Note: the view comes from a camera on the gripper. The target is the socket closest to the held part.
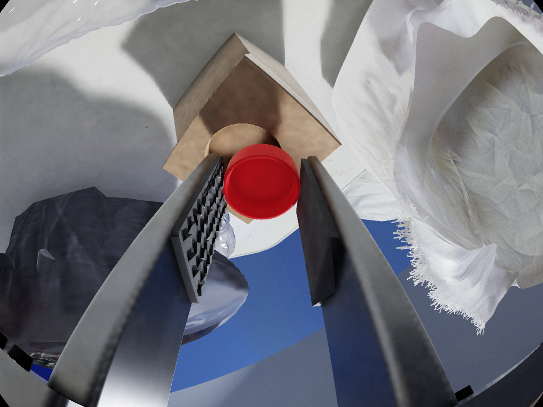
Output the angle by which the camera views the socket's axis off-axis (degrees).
29 degrees
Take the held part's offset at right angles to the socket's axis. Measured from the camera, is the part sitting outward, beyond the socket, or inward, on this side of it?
Outward
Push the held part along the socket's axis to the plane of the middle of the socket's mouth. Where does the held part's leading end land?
[263, 167]
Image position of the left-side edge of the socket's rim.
[204, 155]
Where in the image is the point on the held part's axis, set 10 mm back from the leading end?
[261, 188]
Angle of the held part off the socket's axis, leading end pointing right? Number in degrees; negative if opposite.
-1
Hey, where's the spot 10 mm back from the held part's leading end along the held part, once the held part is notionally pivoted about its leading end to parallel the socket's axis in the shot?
[260, 188]
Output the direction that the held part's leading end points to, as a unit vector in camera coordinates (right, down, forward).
[0.00, -0.61, 0.79]
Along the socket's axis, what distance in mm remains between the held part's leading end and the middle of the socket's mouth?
6.9 mm
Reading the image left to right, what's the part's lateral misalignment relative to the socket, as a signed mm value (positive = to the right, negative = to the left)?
+9.0 mm
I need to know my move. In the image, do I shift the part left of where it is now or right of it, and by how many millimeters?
Left of it, 9.0 mm
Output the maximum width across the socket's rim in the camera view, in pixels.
80 px
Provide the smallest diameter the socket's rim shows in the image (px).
70 px
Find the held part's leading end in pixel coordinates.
[262, 175]
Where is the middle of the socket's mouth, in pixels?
[243, 161]
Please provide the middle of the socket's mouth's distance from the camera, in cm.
10.3 cm
